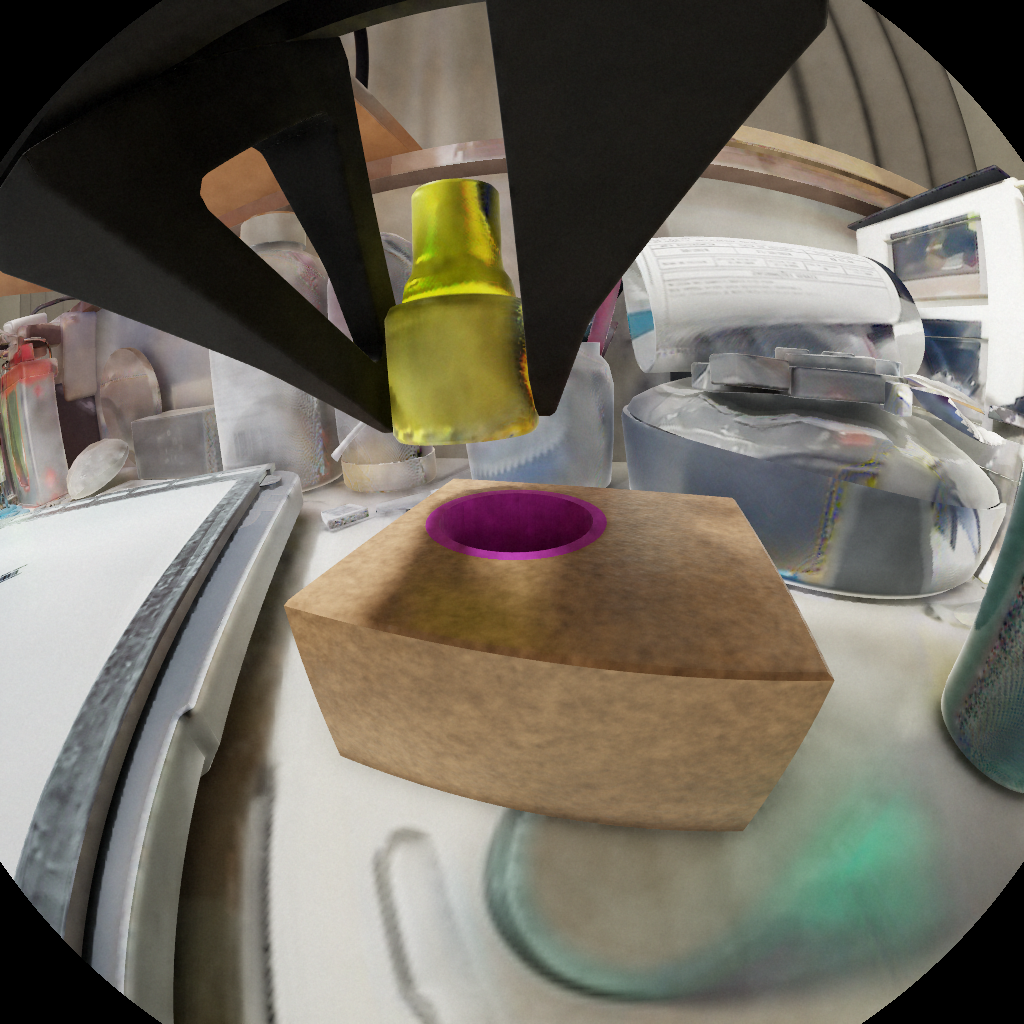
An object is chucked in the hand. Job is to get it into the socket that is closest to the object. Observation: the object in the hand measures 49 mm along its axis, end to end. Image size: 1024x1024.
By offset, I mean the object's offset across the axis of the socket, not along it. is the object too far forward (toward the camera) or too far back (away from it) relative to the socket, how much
too far back, 7.2 mm

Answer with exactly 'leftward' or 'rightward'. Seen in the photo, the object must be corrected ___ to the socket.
rightward
